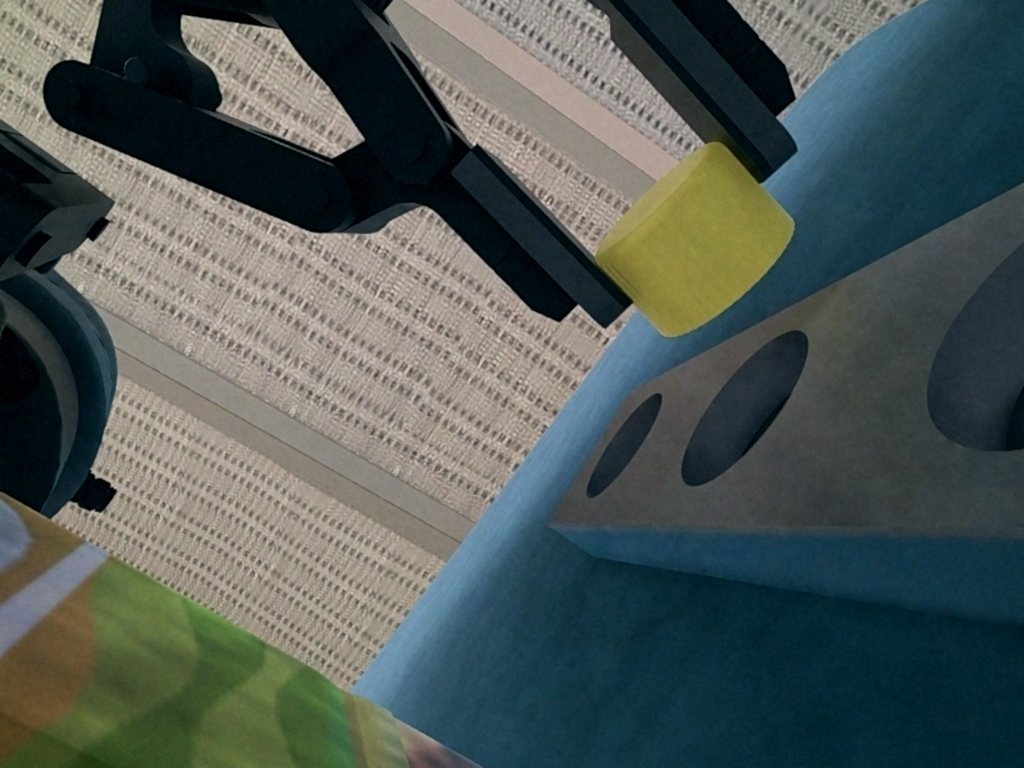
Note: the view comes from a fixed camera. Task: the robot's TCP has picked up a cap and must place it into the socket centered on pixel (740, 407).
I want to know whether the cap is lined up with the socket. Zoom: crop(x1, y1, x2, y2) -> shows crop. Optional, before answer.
crop(554, 90, 1024, 560)
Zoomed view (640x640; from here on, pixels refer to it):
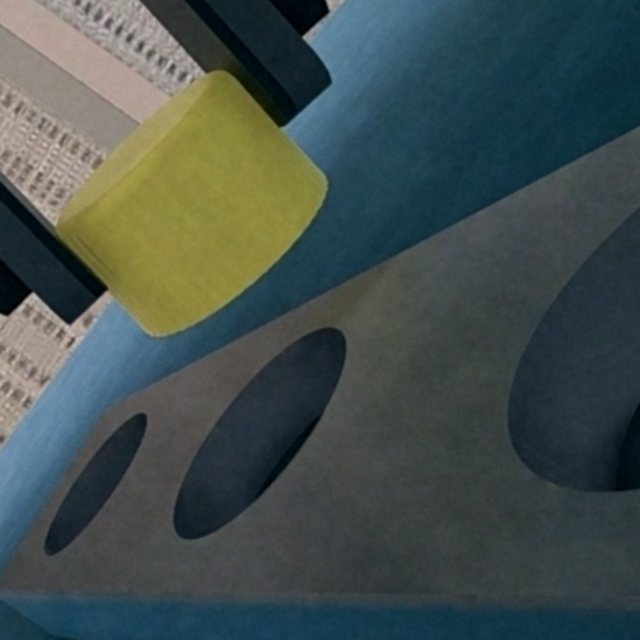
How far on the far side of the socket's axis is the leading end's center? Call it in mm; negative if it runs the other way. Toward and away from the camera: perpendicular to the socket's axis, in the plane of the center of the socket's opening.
+15.7
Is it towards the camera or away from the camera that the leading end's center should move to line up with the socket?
towards
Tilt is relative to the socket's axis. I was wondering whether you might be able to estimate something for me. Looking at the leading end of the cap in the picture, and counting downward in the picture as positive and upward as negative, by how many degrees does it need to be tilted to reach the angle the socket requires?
-10.4°
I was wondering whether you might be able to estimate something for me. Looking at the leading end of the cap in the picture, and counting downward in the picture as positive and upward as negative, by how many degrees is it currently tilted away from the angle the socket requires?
+10.4°
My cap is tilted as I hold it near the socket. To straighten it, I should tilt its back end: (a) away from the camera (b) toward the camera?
a
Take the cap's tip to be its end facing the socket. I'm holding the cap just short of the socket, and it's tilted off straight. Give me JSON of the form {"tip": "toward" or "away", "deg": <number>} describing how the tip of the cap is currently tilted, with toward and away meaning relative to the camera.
{"tip": "away", "deg": 5.8}
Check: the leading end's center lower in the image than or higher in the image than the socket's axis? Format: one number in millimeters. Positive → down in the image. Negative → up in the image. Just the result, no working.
-16.4
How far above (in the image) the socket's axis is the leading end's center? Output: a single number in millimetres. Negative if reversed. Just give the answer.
+16.4
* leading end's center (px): [232, 256]
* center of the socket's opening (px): [253, 432]
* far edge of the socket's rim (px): [228, 405]
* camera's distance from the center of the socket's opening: 12.4 cm
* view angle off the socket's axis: 72.1°
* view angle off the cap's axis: 74.2°
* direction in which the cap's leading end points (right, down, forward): [0.71, 0.68, 0.17]
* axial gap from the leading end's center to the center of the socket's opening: 12.1 mm
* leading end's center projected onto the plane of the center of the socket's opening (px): [305, 308]
